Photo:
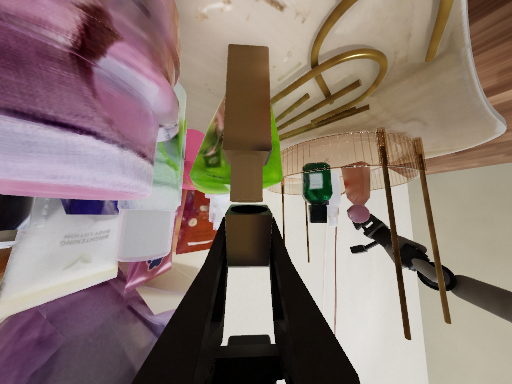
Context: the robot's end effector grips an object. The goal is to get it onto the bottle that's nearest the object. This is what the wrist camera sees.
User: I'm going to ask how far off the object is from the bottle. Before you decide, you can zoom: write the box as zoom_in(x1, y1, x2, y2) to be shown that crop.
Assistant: zoom_in(200, 160, 310, 270)
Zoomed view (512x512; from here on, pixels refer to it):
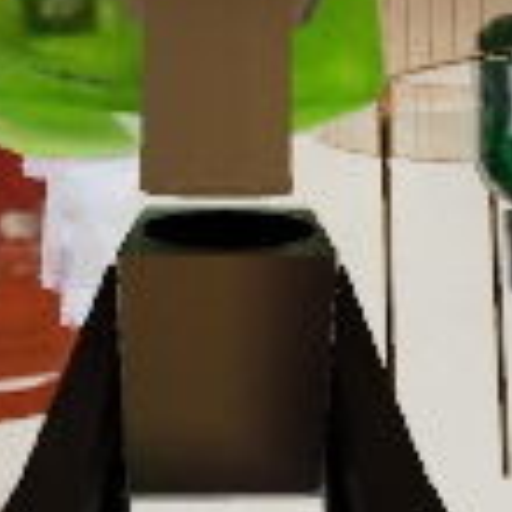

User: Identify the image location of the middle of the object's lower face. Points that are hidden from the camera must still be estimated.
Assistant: (228,227)

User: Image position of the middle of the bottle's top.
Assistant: (217,192)

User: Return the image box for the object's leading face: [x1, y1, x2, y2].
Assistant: [113, 205, 341, 256]

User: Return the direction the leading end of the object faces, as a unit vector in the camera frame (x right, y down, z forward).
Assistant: [0.02, -0.99, -0.11]

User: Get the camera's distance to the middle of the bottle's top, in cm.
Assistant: 10.7 cm

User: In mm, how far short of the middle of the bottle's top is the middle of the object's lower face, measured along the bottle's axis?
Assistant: 5 mm

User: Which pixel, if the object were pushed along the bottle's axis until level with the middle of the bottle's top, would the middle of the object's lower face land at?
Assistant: (228,190)

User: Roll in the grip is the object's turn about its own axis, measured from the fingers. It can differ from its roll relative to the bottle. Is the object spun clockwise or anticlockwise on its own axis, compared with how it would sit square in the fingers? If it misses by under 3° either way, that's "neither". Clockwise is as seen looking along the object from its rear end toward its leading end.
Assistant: neither

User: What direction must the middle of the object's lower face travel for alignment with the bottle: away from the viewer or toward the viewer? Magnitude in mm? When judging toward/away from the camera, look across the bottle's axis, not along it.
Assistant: Can't tell exactly from this view: probably between 6 mm toward and 23 mm away. A closer look or another angle would help.

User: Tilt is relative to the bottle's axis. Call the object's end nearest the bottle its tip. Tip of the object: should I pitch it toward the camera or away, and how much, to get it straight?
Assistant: Away, 16°

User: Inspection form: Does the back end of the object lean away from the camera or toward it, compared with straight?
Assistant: The back end leans 16° away from the camera.

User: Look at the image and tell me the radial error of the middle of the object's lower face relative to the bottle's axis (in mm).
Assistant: 4 mm

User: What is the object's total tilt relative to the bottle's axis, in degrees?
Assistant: 16°
